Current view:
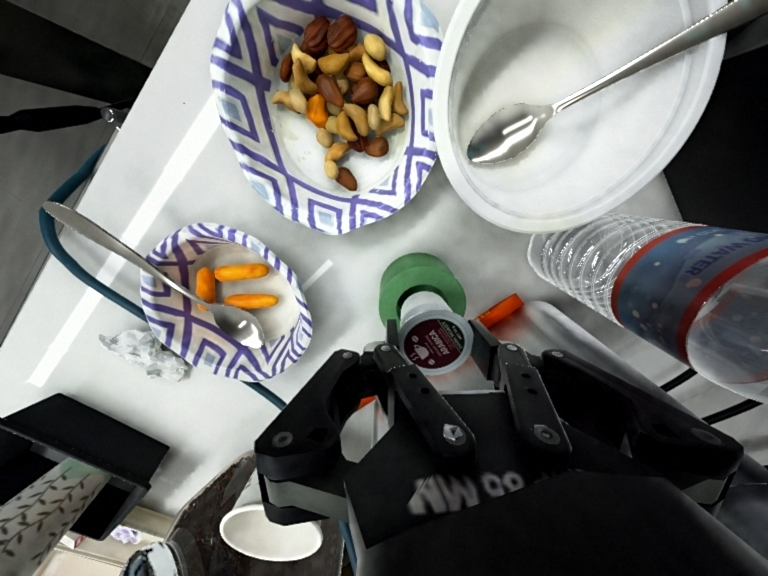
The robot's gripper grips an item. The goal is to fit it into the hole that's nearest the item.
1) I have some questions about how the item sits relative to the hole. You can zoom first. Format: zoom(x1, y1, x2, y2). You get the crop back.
zoom(370, 250, 470, 350)
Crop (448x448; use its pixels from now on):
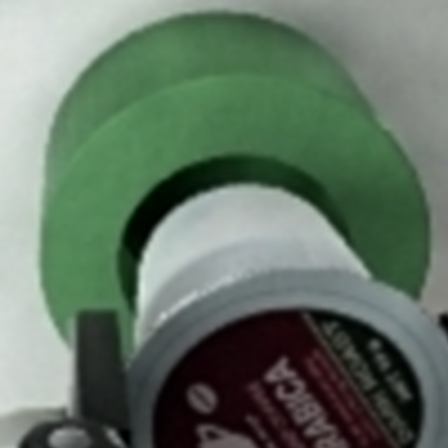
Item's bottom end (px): (240, 274)
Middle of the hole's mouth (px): (233, 261)
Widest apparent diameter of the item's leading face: 204 px
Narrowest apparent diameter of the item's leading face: 176 px
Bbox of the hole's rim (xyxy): [117, 154, 350, 360]
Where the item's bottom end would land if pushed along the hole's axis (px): (233, 251)
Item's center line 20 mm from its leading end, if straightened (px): (256, 333)
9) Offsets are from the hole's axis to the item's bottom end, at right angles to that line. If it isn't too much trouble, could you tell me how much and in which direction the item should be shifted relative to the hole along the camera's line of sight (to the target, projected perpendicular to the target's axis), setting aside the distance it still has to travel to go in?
2.2 mm away from the camera
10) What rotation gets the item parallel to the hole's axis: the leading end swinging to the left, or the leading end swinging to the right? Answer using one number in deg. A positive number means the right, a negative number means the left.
1
